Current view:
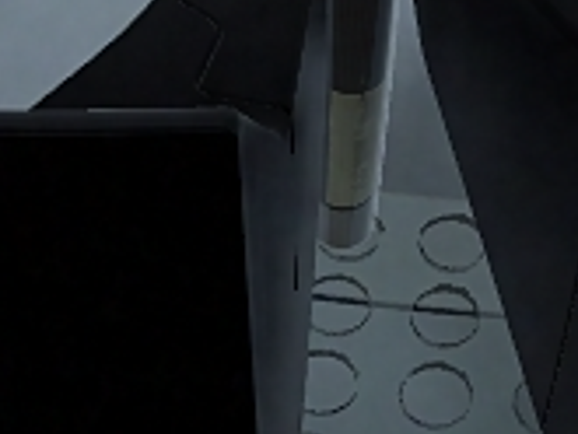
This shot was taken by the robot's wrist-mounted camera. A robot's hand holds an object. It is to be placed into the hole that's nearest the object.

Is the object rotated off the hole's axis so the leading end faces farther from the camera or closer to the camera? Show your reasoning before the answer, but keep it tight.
If it were straight, the object would be seen about 31° from end-on
It's seen about 28° from end-on
Its top leans 31 - 28 = 3° closer to the camera, so its leading end points farther from the camera
Answer: farther
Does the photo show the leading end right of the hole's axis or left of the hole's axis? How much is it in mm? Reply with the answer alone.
0.1 mm left
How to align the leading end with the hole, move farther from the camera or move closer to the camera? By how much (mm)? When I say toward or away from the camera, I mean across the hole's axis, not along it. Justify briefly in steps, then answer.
Leading end at (341, 224), hole at (336, 303)
Gap along the axis ≈ 34.2 mm
Pushed straight in, it lands at (333, 323)
Its miss has a component of 20.4 px closer to the camera
Scale that way ≈ 4.97 px/mm
Offset = 20.4 / 4.97 = 4.1 mm
Answer: 4.1 mm farther
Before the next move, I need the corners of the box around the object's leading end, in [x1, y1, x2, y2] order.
[309, 196, 374, 252]
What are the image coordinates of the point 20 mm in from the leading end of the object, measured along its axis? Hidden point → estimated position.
(346, 156)
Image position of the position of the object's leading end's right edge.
(375, 225)
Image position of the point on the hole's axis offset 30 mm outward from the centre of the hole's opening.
(343, 215)
